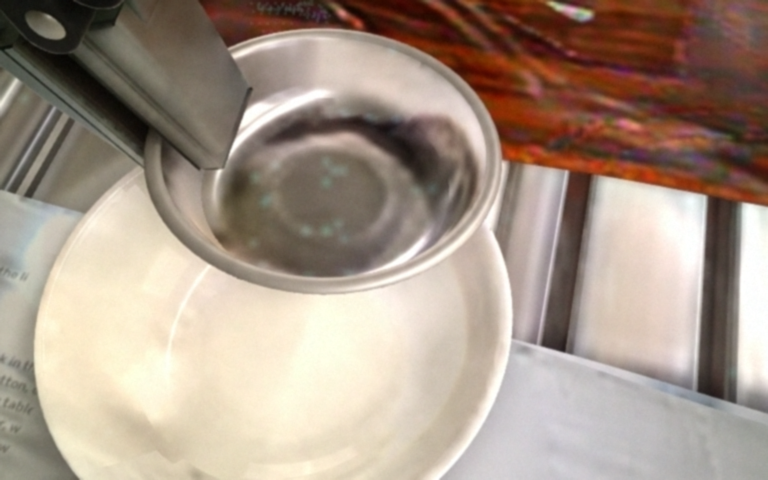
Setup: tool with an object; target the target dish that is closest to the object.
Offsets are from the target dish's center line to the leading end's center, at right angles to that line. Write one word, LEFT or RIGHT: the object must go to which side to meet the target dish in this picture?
LEFT

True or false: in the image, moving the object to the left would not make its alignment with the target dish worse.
True

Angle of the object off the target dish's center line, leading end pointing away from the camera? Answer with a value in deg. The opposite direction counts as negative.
-6

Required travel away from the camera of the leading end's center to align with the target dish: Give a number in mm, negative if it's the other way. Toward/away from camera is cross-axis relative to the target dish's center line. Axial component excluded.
-11.5

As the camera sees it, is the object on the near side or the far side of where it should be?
the far side

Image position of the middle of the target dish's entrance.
(272, 299)

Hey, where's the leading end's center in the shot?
(326, 193)

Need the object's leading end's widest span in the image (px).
234 px

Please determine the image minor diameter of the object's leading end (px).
181 px

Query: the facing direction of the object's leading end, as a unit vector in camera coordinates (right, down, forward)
[-0.06, 0.57, 0.82]

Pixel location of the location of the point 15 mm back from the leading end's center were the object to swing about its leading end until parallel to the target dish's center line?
(318, 150)

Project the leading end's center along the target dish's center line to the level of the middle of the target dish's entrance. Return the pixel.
(334, 232)

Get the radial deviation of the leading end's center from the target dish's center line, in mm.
20.5 mm
